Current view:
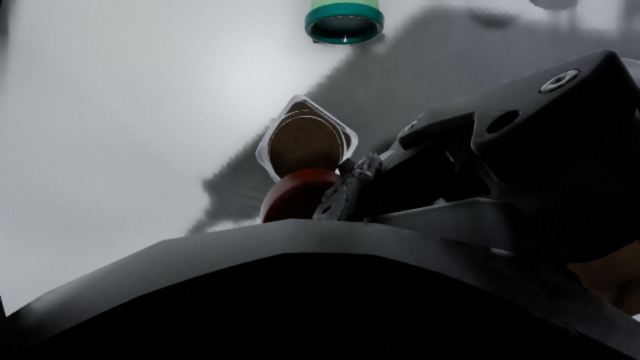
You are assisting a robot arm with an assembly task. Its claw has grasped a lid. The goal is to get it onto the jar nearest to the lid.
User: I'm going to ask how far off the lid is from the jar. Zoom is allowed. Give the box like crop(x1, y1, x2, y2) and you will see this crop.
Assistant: crop(160, 80, 430, 350)
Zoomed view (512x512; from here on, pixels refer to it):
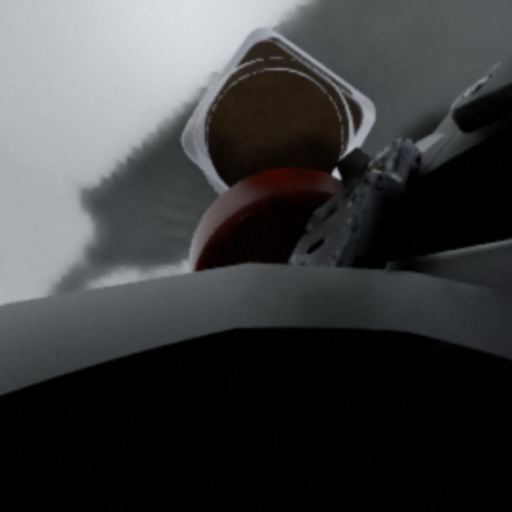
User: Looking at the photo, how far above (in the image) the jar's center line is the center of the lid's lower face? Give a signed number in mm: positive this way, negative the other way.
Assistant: -26.0
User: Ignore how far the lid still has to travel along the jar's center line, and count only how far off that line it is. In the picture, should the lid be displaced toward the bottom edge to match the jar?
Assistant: No
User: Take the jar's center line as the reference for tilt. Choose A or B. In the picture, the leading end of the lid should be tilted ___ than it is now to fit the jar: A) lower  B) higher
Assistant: A
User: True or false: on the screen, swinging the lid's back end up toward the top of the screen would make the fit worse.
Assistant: False
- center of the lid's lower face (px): (286, 257)
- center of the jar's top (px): (275, 139)
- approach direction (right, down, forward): [0.00, -0.19, 0.98]
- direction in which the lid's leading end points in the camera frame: [-0.18, -0.36, 0.92]
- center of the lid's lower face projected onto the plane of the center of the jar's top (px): (287, 244)
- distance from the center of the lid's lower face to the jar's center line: 26.2 mm
